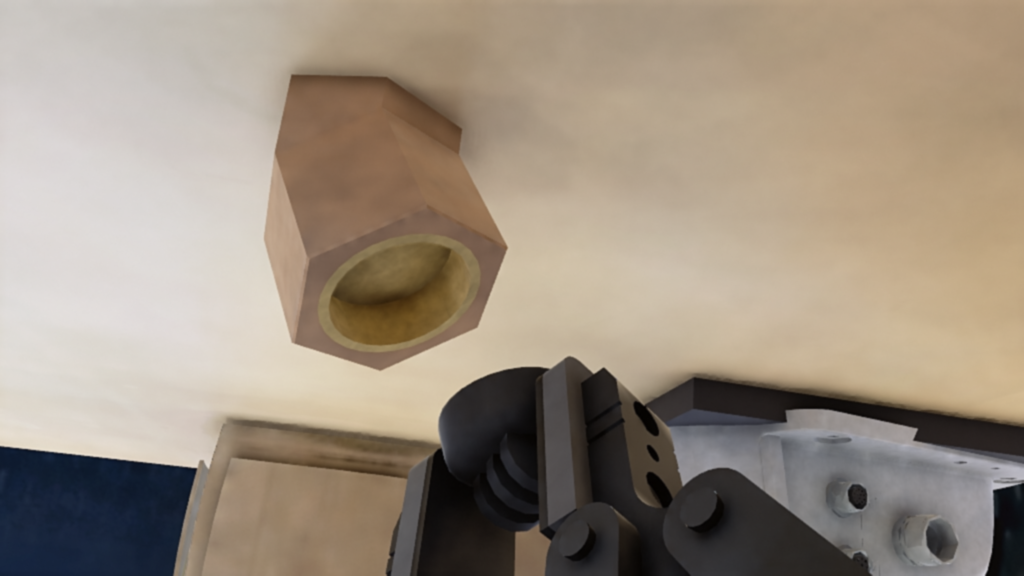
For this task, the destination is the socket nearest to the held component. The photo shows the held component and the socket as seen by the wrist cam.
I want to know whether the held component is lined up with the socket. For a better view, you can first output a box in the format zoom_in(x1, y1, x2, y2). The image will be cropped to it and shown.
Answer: zoom_in(170, 60, 660, 550)
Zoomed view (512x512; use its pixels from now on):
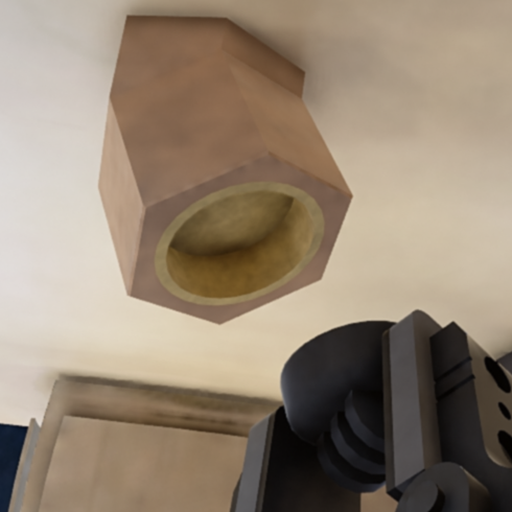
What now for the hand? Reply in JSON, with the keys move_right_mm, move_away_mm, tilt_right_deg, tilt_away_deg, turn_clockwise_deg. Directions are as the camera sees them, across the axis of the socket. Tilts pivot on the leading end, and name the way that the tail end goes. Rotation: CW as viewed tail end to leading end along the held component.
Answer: {"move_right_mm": -10.7, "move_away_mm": 0.3, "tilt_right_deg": 7, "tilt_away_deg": 2, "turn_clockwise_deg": 0}
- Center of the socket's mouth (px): (242,247)
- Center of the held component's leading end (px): (353,365)
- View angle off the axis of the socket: 50°
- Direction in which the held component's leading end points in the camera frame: [-0.24, -0.73, 0.64]
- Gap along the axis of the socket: 35.7 mm
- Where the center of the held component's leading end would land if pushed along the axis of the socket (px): (290,225)
